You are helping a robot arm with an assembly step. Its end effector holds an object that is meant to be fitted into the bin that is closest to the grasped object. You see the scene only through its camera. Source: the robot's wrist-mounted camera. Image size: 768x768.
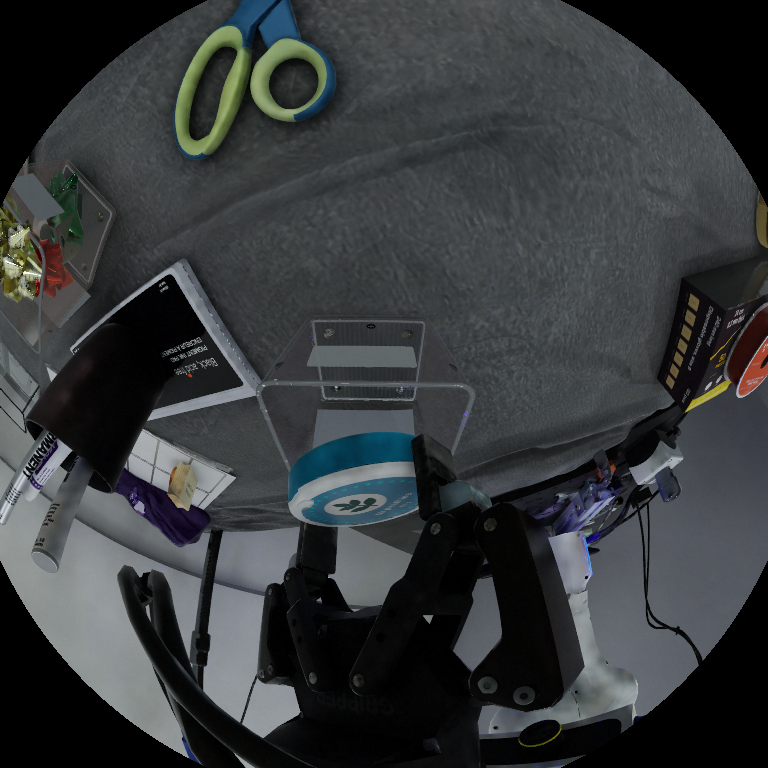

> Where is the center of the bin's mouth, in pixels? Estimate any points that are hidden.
(365, 450)

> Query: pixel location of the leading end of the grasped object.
(363, 469)

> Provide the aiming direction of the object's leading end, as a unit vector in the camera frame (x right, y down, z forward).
[-0.21, -0.73, 0.65]

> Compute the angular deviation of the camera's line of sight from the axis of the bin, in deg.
56.9°

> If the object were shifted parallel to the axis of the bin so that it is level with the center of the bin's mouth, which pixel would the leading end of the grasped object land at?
(363, 449)

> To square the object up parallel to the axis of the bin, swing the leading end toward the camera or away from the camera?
away

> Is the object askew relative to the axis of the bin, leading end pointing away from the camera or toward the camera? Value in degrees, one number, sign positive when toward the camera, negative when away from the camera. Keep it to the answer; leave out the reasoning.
4.1

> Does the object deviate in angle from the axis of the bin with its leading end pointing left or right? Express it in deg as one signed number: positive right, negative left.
-11.5

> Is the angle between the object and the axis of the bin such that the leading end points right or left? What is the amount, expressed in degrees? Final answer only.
left, 11.5°
